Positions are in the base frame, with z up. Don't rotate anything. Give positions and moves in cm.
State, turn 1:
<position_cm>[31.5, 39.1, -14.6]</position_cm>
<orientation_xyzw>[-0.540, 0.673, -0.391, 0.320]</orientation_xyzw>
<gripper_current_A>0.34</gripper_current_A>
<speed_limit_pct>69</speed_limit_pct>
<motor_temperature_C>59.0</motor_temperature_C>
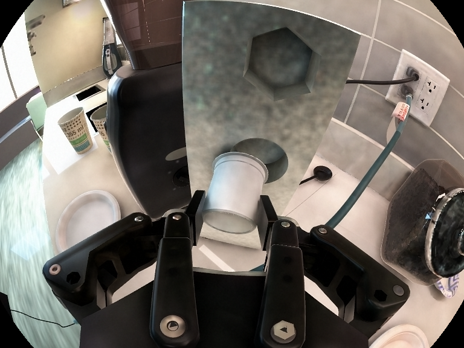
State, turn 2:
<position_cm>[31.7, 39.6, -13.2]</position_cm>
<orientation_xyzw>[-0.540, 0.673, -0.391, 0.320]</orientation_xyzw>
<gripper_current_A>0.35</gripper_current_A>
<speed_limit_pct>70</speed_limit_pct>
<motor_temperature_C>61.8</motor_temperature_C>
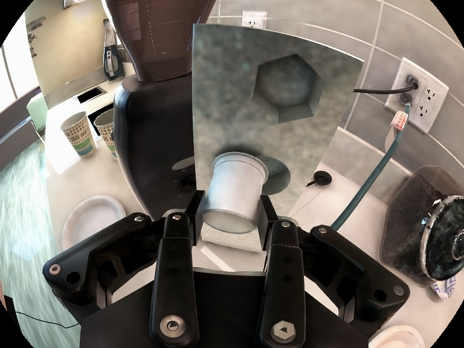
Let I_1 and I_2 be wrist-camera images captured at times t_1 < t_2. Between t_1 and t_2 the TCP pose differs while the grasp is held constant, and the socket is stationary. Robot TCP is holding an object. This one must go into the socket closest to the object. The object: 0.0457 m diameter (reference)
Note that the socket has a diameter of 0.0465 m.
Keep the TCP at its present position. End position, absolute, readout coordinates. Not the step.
[31.7, 39.6, -13.2]
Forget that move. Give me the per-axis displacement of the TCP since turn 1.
[0.2, 0.5, 1.4]
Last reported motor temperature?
61.8 C
